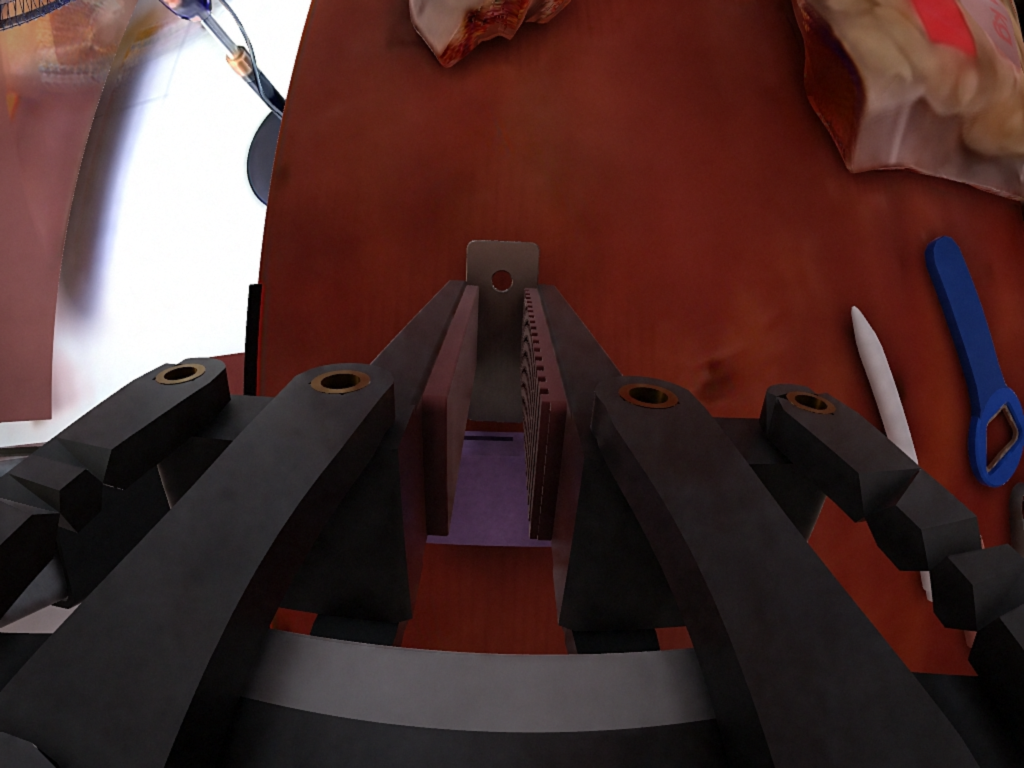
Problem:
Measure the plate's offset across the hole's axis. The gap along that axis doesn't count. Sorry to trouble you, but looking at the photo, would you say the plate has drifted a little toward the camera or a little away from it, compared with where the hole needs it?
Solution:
away
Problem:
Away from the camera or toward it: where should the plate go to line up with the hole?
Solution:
Toward it
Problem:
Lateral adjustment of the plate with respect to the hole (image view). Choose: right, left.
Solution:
Left
